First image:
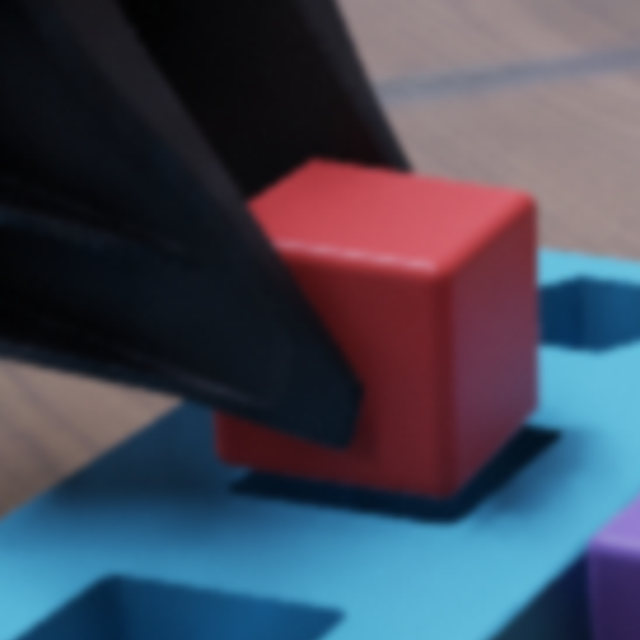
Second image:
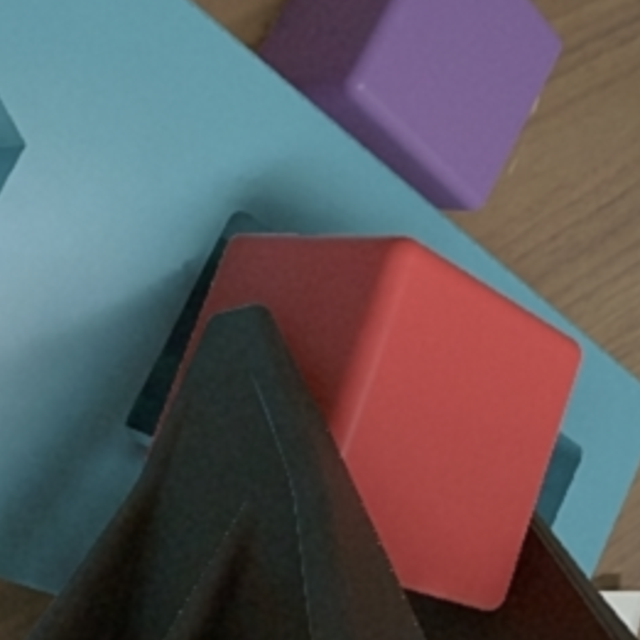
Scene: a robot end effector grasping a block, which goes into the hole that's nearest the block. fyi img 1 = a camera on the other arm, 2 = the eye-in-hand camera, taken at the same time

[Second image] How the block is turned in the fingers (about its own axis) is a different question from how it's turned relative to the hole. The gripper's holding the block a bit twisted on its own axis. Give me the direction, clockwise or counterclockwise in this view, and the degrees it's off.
Counterclockwise, 2°
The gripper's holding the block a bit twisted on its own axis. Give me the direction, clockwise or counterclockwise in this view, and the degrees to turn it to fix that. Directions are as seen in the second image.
Clockwise, 2°
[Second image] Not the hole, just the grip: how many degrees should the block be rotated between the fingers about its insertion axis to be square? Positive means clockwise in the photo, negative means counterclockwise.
2°
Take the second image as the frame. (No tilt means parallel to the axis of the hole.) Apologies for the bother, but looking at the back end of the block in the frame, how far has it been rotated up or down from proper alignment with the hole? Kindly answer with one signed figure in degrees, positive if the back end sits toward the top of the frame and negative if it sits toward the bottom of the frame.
+3°
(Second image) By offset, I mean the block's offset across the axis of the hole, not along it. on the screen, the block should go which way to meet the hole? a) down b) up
b
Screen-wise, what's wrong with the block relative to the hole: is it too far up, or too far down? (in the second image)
It's too far down on the screen.
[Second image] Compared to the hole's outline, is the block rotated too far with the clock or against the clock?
against
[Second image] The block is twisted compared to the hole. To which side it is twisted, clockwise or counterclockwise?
Counterclockwise
